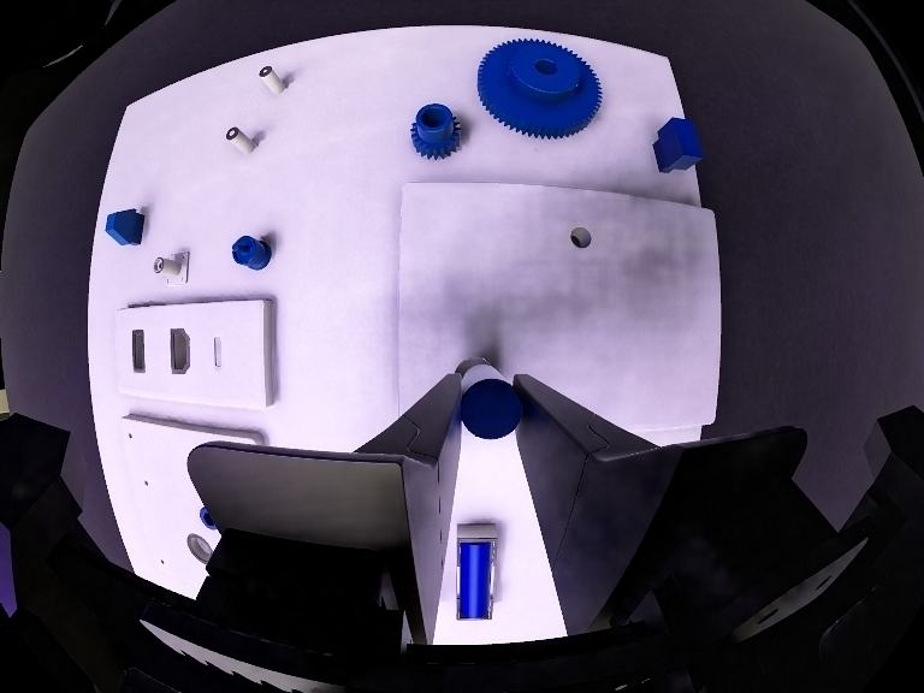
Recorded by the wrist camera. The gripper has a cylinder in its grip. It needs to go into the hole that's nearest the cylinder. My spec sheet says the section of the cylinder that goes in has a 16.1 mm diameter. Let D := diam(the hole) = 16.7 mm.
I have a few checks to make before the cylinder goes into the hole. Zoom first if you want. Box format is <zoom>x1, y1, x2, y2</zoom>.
<zoom>420, 340, 550, 470</zoom>
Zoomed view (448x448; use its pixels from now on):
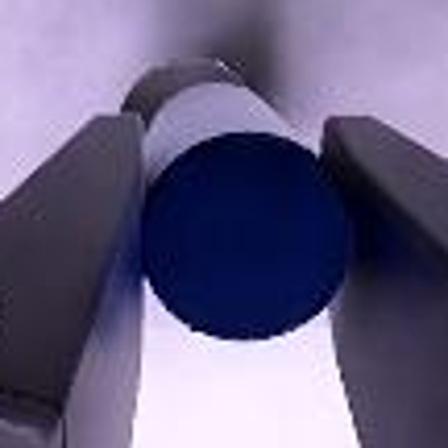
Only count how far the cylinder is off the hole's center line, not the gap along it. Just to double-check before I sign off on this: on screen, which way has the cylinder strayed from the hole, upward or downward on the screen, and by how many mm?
Downward, 2.2 mm
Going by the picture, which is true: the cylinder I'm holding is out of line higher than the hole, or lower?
lower
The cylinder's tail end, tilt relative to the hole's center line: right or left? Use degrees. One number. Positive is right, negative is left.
-1
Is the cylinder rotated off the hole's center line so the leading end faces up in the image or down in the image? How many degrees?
Down, 1°
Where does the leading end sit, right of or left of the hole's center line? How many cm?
Right, 0.26 cm
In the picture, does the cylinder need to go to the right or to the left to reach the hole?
It needs to go to the left.
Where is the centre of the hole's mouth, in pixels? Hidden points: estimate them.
(190, 130)
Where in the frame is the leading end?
(215, 153)
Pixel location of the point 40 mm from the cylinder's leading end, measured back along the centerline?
(240, 217)
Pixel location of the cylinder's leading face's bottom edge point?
(214, 223)
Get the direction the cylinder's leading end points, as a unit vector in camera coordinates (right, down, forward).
[0.01, -0.02, 1.00]
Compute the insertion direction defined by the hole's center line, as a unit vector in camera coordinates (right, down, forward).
[-0.01, -0.04, 1.00]
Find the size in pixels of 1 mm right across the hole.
8.7
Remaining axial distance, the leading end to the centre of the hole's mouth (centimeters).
Unclear when looking along the axis: about 0.00 to 0.70 cm. A look from the side would settle it.
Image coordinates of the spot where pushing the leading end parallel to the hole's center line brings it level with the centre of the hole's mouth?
(213, 149)
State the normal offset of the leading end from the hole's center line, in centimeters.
0.34 cm
